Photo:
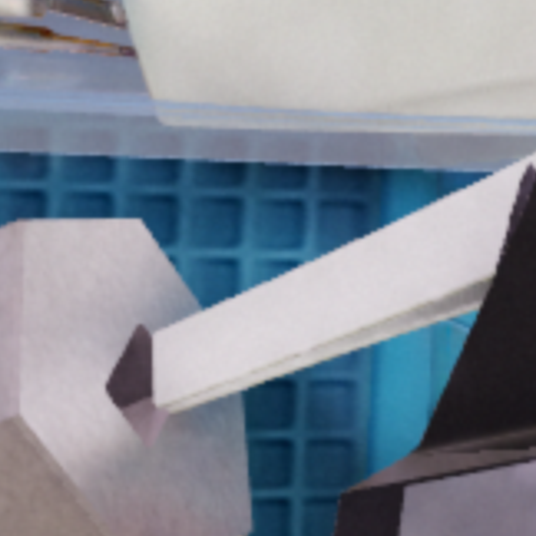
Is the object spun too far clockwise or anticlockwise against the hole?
anticlockwise
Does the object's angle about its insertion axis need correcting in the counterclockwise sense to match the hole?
No.
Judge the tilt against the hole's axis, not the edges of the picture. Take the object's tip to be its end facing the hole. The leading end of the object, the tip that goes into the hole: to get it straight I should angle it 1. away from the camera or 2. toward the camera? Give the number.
2
